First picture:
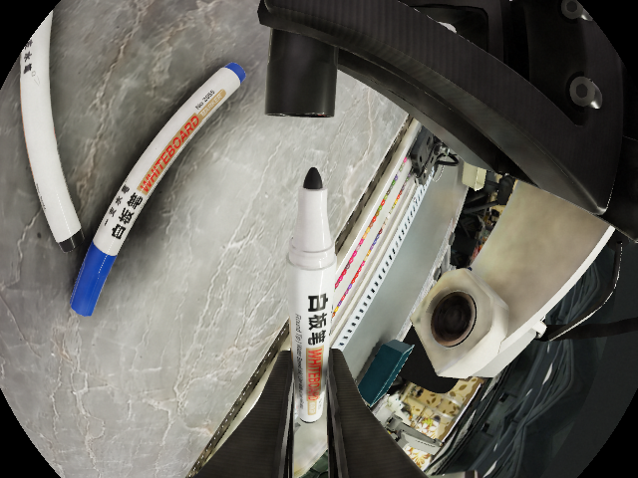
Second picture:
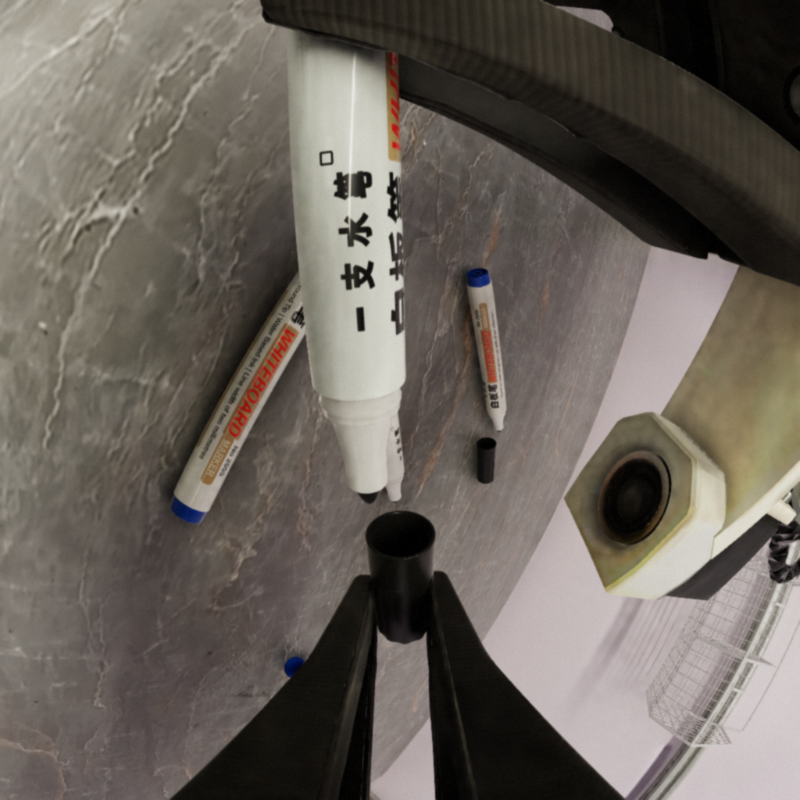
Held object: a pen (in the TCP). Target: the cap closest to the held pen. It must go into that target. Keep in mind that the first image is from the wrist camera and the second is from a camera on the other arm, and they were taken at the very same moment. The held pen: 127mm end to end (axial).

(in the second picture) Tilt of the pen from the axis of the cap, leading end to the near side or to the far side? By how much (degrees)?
Far side, 2°
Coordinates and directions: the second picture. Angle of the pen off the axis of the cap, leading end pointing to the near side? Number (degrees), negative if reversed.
-2
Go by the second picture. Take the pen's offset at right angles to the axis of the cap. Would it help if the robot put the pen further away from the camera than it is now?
Yes
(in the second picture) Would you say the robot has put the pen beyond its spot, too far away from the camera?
No
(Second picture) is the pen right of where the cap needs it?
no
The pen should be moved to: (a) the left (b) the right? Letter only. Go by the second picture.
b
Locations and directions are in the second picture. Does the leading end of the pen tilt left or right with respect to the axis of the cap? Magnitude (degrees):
0°
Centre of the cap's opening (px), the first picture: [299, 115]
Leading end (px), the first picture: [313, 166]
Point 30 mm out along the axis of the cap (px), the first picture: [294, 248]
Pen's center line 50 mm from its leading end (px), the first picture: [310, 324]
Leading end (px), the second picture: [369, 502]
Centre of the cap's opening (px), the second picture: [400, 533]
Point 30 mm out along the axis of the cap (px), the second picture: [395, 398]
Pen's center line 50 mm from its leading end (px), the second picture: [347, 193]
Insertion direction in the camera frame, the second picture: [0.03, 0.90, 0.44]
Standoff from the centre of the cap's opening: 0.012 m
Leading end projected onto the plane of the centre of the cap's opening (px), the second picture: [373, 546]
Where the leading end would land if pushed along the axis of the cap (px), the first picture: [316, 117]
